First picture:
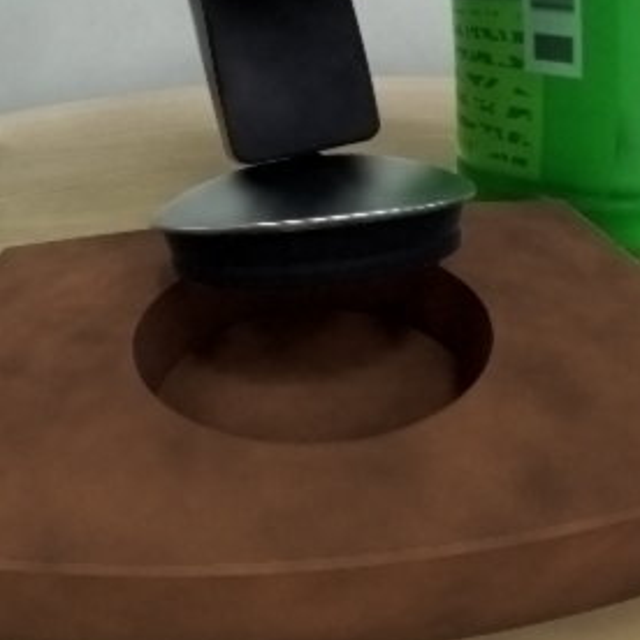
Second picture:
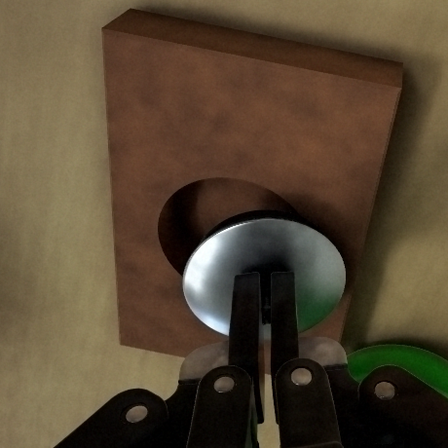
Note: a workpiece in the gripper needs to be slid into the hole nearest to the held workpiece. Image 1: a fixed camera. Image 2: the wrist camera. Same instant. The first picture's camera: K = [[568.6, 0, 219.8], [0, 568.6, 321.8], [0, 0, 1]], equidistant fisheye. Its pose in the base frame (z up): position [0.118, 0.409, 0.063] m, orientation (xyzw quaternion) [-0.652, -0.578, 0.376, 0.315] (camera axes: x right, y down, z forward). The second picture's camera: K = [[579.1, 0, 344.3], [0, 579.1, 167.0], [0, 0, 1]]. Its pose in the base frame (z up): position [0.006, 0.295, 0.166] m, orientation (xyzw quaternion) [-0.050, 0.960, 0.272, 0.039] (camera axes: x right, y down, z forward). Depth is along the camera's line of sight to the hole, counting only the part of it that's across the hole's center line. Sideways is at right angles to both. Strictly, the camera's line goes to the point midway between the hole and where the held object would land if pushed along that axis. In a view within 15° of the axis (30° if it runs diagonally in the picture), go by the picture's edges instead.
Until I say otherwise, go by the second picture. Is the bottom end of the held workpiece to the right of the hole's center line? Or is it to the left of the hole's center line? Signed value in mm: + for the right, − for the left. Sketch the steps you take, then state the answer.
Leading end at x=265, y=266, hole at x=235, y=243
Gap along the axis ≈ 5.4 mm
Pushed straight in, it lands at x=268, y=255
Its miss has a component of 35.9 px to the right
Scale that way ≈ 3.02 px/mm
Offset = 35.9 / 3.02 = 11.9 mm
Final answer: 11.9
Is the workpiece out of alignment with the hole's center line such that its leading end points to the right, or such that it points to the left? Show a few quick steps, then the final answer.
Leading end at x=265, y=266
20 mm back along its center line: x=266, y=311
If it were straight, that would be at x=250, y=311
The difference has a component of 14.7 px to the right
At about 3.37 px/mm, that's 14.7 / 3.37 = 4.4 mm
Its tail end leans asin(4.4 / 20) = 13° that way, so its leading end points to the left
Final answer: left
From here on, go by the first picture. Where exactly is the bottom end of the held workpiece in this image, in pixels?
x=316, y=247
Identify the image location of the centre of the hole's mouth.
x=311, y=316
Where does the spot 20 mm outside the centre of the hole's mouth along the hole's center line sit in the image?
x=303, y=184
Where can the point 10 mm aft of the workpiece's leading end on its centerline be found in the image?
x=309, y=185
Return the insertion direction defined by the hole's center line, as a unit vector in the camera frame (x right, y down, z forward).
[0.12, 0.85, 0.52]
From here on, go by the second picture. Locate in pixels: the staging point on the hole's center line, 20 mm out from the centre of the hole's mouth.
x=217, y=285
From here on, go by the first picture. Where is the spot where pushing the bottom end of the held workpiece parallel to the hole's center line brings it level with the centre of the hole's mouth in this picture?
x=318, y=278
